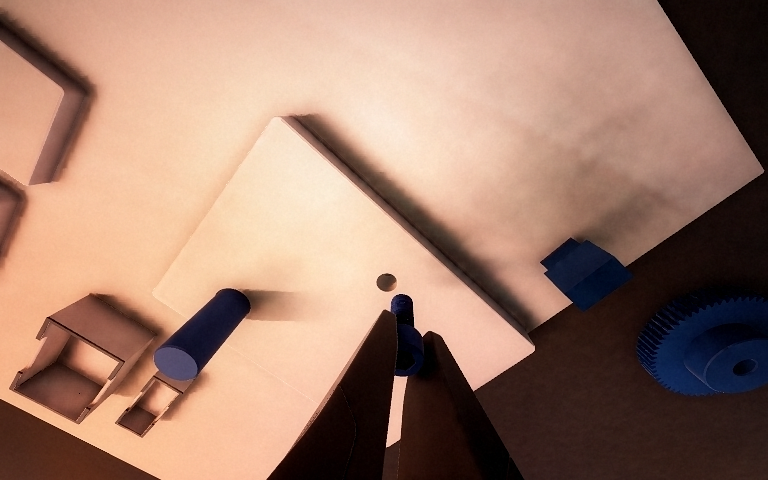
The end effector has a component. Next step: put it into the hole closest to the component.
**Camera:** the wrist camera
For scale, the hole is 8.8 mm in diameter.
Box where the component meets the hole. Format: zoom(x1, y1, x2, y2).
zoom(340, 230, 470, 360)
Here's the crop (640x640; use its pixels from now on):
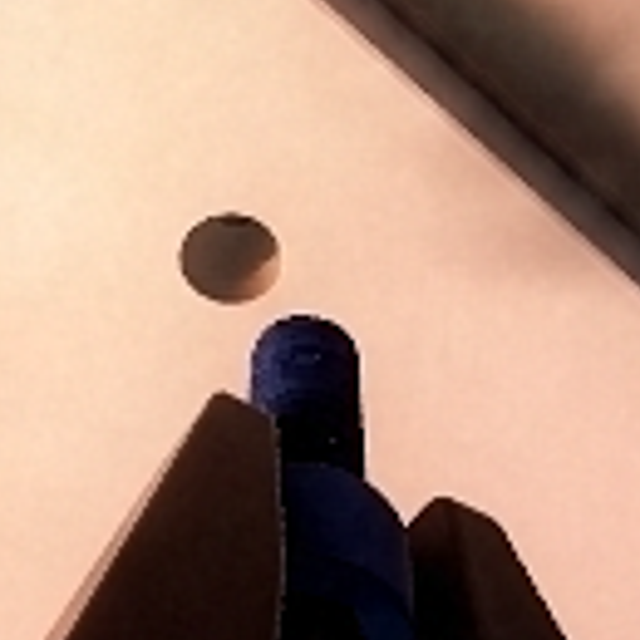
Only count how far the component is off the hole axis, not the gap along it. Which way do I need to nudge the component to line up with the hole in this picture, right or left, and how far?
Left, 6.2 mm
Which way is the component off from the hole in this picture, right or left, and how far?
Right, 6.2 mm
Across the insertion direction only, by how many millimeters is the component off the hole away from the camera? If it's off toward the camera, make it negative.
-2.3 mm
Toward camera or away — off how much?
2.3 mm toward the camera.
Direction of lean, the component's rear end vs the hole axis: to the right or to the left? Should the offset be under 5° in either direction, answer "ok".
ok
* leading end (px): [304, 356]
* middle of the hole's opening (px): [231, 260]
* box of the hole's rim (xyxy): [180, 215, 282, 303]
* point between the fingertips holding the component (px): [298, 499]
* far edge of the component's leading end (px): [302, 401]
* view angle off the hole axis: 31°
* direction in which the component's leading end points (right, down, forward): [0.06, -0.36, 0.93]
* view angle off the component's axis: 34°
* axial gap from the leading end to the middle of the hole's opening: 17.6 mm
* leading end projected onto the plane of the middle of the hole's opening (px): [302, 239]
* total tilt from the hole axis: 1°
